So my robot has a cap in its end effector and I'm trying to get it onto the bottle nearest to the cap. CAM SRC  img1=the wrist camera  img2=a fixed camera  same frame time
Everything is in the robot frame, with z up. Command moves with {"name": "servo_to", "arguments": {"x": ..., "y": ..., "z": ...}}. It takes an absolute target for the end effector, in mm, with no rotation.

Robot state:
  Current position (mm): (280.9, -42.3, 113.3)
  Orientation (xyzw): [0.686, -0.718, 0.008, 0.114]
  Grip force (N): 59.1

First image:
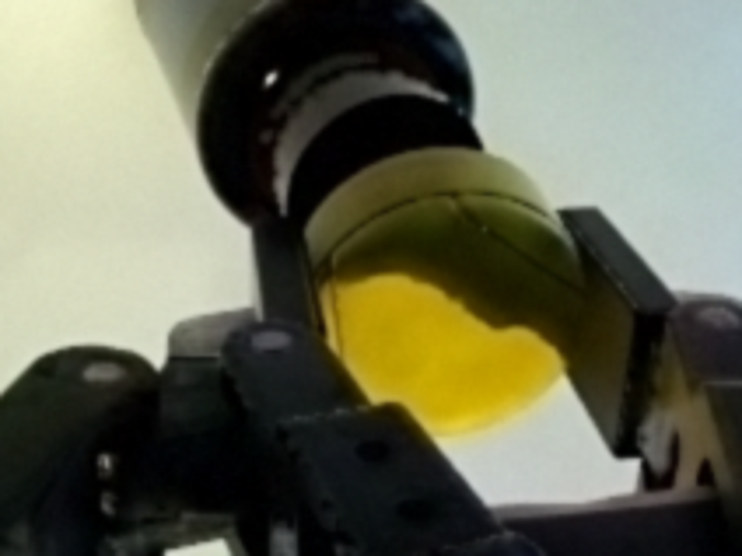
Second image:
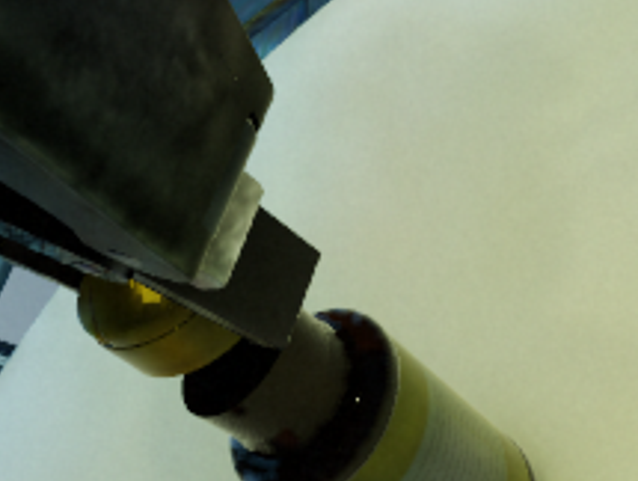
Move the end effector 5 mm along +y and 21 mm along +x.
{"name": "servo_to", "arguments": {"x": 301.9, "y": -37.3, "z": 113.3}}
